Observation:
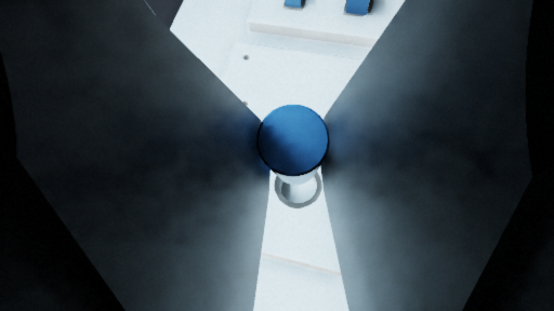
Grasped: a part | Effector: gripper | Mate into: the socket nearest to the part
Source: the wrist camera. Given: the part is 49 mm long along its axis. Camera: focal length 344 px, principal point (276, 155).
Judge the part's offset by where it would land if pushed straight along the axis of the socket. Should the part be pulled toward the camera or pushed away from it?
pushed
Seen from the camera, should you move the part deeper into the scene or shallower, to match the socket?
Deeper
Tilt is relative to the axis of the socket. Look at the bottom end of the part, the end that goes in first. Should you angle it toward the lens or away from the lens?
toward
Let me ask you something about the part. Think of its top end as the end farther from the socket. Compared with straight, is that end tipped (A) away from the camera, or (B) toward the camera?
B
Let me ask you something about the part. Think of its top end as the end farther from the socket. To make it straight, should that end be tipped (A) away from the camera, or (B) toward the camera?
A
